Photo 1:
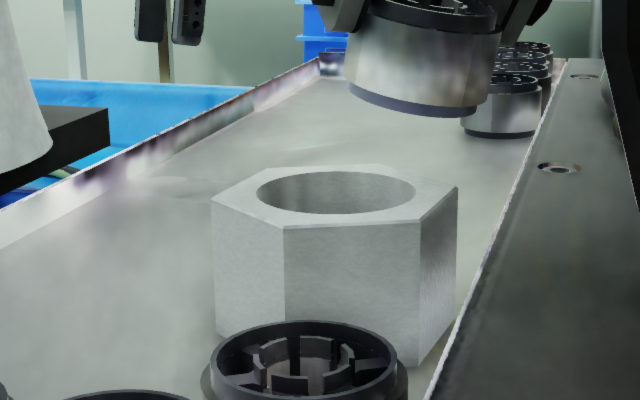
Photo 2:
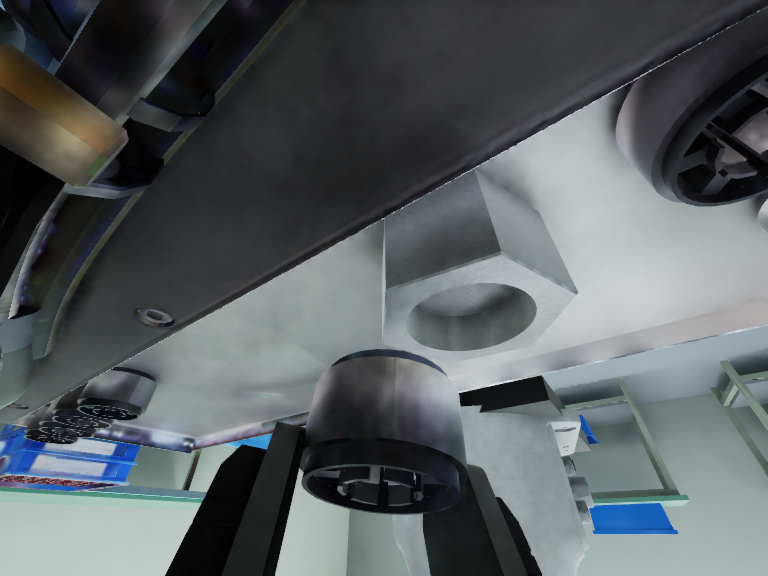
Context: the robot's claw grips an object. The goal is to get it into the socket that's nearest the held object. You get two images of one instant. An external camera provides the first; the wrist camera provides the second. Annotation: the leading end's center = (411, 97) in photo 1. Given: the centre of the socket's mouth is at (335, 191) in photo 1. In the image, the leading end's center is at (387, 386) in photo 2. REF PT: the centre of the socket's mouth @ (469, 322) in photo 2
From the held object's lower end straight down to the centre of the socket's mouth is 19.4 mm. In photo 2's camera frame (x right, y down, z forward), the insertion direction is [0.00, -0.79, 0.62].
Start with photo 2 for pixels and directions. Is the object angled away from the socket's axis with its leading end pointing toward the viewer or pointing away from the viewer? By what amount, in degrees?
away, 11°
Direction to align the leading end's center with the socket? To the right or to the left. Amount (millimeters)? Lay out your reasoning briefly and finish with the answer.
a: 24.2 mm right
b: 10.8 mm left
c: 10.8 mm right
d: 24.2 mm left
Leading end at (387, 386), socket at (469, 322)
Gap along the axis ≈ 19.4 mm
Pushed straight in, it lands at (387, 323)
Its miss has a component of 81.8 px to the left
Scale that way ≈ 3.38 px/mm
Offset = 81.8 / 3.38 = 24.2 mm
So: a
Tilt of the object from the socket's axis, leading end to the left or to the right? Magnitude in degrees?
right, 3°
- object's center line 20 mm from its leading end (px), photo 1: (427, 16)
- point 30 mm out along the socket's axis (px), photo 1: (334, 64)
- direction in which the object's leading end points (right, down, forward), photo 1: [-0.16, 0.92, 0.35]
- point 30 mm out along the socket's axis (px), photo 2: (490, 429)
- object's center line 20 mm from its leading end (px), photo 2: (381, 471)
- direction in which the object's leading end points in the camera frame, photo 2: [0.08, -0.67, 0.74]
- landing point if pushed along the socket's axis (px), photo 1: (410, 173)
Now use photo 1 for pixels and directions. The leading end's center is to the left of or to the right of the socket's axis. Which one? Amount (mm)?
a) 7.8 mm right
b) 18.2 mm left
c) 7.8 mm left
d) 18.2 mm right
d
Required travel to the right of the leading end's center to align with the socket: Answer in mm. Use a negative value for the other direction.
-18.2
